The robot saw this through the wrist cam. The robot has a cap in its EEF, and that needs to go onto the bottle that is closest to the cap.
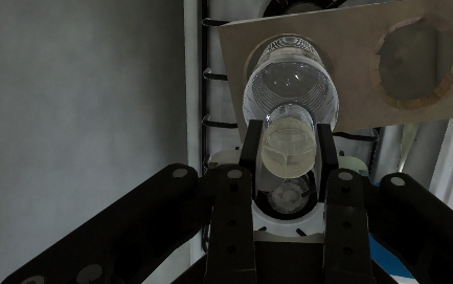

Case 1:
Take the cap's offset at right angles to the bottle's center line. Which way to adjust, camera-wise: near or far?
Near.
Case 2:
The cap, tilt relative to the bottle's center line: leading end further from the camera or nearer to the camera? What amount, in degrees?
Further, 1 deg
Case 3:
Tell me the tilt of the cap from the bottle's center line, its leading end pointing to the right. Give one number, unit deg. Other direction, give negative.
-1
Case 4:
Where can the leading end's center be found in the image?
(289, 143)
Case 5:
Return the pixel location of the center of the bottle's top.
(290, 133)
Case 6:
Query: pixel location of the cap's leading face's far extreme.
(288, 167)
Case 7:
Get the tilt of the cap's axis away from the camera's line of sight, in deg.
23 deg
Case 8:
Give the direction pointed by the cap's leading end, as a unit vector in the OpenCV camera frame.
[-0.02, -0.32, 0.95]
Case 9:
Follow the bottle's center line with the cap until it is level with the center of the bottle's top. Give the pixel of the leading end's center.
(289, 140)
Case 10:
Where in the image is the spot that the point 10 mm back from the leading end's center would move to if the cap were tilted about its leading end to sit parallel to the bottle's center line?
(288, 152)
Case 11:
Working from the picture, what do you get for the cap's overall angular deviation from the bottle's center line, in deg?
1 deg
